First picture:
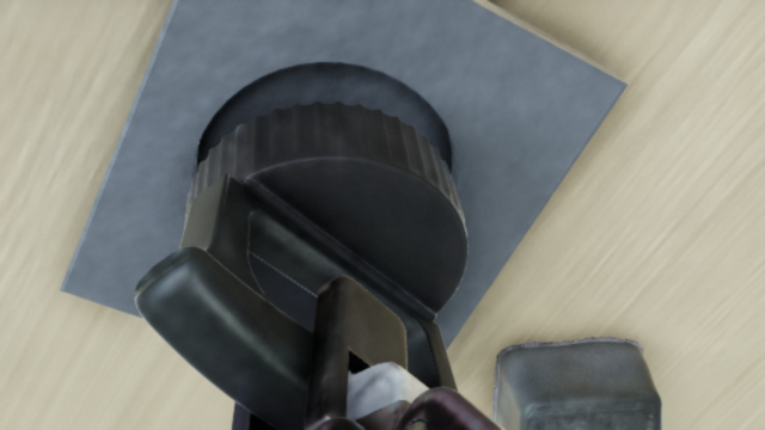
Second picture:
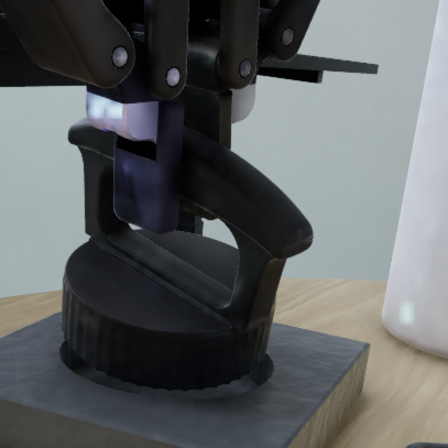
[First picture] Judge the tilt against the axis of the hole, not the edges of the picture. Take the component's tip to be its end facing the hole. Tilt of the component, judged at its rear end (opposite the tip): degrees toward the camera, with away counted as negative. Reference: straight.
-13°

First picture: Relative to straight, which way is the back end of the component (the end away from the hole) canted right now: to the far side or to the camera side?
Far side

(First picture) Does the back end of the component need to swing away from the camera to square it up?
No

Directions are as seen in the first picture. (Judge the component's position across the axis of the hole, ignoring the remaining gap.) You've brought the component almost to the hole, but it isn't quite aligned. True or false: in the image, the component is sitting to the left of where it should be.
True

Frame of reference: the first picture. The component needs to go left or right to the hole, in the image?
Right

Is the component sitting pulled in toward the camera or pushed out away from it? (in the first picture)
Pushed out away from the camera, 0.9 mm.
